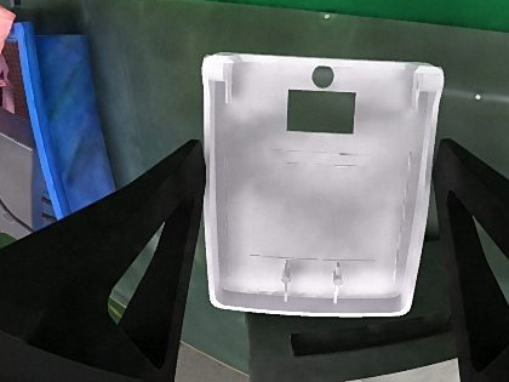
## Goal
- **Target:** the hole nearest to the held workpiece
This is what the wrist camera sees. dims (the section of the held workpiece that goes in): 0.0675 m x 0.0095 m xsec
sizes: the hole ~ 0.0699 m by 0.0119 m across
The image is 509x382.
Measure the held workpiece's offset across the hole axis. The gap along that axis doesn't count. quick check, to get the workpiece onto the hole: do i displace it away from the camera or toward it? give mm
away from the camera, 11.6 mm

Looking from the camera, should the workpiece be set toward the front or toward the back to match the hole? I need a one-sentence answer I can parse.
It should be set toward the back.

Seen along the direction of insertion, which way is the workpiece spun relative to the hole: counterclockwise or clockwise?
It's spun clockwise.

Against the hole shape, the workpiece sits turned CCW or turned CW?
CW

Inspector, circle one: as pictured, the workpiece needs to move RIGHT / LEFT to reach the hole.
Right

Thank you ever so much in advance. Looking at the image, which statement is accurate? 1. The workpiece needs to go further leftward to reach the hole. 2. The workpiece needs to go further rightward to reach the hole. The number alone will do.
2

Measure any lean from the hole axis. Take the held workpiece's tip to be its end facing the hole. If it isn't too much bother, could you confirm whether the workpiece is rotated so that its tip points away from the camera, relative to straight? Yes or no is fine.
No

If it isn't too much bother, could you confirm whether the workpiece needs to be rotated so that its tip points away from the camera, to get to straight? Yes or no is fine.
Yes

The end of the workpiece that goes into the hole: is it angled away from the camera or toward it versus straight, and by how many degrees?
Toward the camera, 6°
